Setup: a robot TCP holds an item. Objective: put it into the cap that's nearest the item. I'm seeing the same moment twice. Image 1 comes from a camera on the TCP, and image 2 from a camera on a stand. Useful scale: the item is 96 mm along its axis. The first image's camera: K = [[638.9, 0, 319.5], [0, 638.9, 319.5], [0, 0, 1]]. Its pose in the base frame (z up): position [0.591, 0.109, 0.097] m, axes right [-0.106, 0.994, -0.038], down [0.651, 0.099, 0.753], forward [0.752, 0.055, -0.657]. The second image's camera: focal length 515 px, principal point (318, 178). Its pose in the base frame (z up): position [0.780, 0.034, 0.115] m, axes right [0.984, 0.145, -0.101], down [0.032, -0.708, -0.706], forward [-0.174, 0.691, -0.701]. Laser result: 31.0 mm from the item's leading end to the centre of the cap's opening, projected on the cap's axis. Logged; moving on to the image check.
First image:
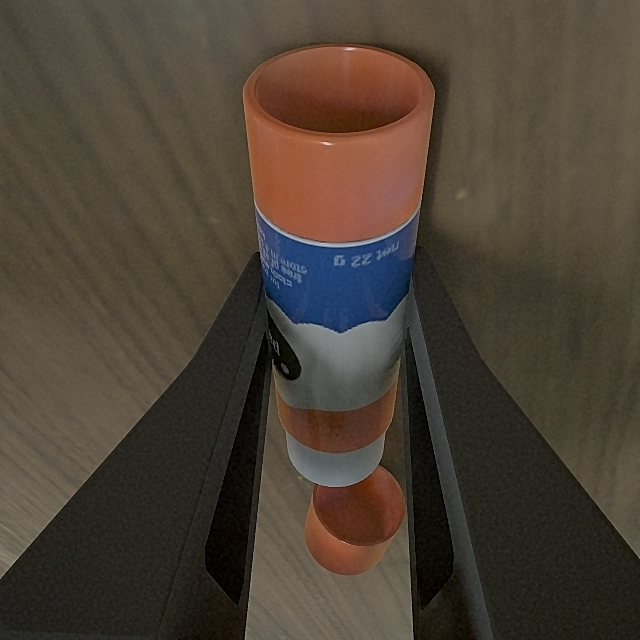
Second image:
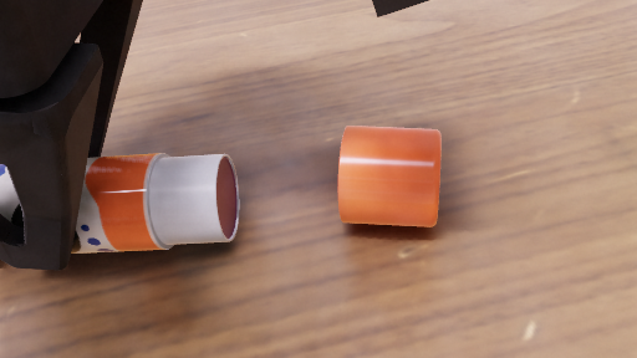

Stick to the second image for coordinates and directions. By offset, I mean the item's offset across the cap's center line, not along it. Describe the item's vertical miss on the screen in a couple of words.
Too far down

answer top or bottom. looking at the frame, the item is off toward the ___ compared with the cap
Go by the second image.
bottom

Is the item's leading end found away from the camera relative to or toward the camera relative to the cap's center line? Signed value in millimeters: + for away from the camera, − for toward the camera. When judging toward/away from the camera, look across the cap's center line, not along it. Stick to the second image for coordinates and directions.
-8.4

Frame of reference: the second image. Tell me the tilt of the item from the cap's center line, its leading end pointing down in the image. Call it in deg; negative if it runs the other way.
-6

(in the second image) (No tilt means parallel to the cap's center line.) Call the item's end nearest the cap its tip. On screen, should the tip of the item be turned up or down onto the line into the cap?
down

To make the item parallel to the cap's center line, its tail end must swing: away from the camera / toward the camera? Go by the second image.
Away
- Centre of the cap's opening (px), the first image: (359, 500)
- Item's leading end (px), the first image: (335, 442)
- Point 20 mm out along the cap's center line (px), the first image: (372, 467)
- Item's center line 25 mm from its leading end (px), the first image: (335, 385)
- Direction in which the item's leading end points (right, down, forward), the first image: [0.01, 0.66, 0.75]
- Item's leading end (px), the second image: (228, 197)
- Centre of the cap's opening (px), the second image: (345, 174)
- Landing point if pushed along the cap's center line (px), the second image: (339, 204)
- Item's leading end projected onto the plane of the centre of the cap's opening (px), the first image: (319, 497)
